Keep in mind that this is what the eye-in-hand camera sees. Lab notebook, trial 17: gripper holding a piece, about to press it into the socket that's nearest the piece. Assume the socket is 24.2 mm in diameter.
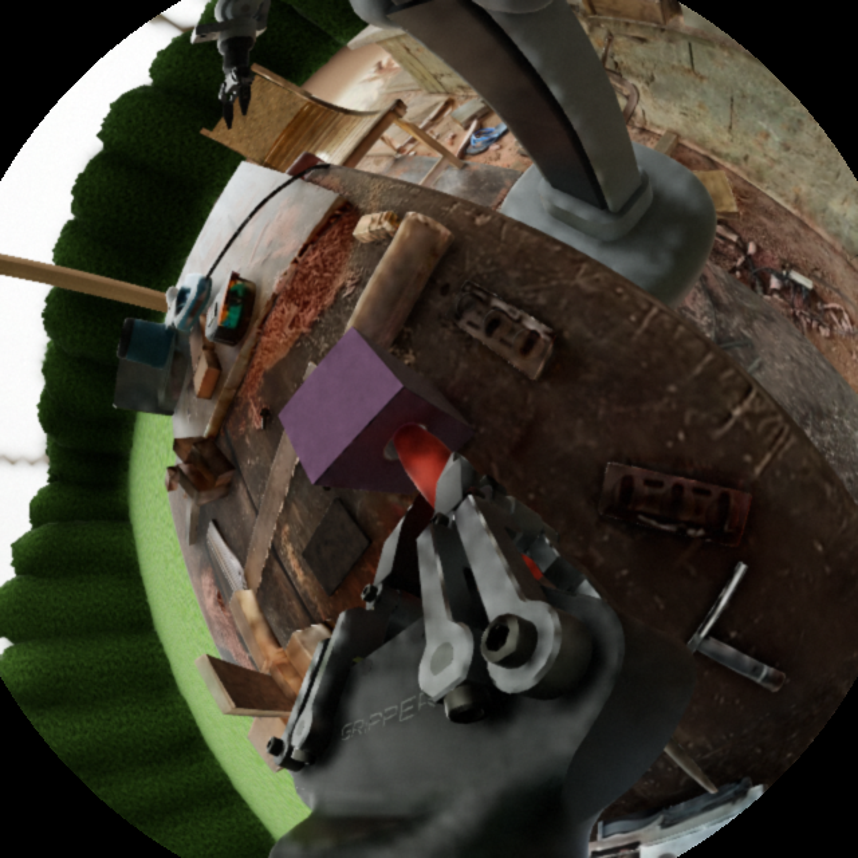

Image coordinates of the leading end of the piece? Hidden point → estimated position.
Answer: [404, 433]
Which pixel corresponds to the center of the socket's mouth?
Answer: [405, 442]
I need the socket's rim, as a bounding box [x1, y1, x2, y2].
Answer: [384, 424, 426, 459]
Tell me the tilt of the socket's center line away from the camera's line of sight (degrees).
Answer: 63°
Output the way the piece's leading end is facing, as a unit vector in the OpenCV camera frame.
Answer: [-0.57, -0.65, 0.50]
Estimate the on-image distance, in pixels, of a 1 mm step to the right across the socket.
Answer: 2.0
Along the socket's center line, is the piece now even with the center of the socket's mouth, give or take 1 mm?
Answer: Yes
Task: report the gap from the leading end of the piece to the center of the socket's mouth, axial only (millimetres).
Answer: 0.5 mm
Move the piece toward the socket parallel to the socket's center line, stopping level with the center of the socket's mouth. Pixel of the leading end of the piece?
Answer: [404, 432]
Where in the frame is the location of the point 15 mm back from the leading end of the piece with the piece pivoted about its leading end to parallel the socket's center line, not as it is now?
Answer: [422, 456]
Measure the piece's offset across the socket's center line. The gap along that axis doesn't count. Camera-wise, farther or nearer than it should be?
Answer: Nearer
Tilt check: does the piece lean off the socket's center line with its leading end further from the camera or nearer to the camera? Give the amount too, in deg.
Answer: Further, 3°
